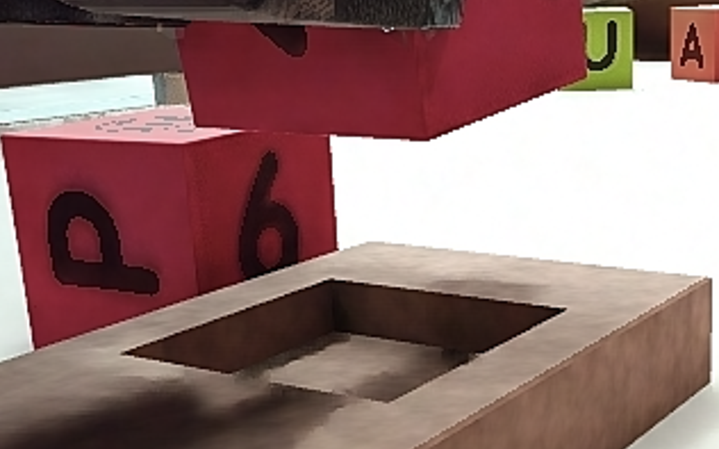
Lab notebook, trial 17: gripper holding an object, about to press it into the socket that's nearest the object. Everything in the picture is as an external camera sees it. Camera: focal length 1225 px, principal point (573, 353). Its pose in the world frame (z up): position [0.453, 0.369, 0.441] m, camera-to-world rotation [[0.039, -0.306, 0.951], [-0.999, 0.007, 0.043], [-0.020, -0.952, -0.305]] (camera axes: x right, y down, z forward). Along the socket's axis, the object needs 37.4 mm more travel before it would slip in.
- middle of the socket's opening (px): (354, 330)
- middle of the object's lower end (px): (397, 102)
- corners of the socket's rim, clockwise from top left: (117, 353), (330, 278), (569, 309), (388, 403)
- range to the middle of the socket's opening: 21.9 cm
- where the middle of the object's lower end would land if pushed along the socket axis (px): (410, 303)
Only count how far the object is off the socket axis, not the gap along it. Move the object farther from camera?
No
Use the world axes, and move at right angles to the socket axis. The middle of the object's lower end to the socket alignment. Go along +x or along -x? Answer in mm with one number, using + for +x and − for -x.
-17.2
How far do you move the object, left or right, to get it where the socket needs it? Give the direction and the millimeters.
10.3 mm left
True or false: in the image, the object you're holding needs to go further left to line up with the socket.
True
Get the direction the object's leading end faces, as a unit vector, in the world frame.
[0.09, -0.05, -0.99]
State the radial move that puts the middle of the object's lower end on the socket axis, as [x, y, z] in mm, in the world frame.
[-17.2, 6.9, 0.0]
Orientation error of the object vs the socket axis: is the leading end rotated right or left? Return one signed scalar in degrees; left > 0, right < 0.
-4.1
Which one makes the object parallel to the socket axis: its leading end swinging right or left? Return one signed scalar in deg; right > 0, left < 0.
-4.1
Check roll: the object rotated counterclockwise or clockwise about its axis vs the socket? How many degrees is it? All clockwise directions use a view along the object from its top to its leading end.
clockwise, 2.1 deg
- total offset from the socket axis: 18.6 mm
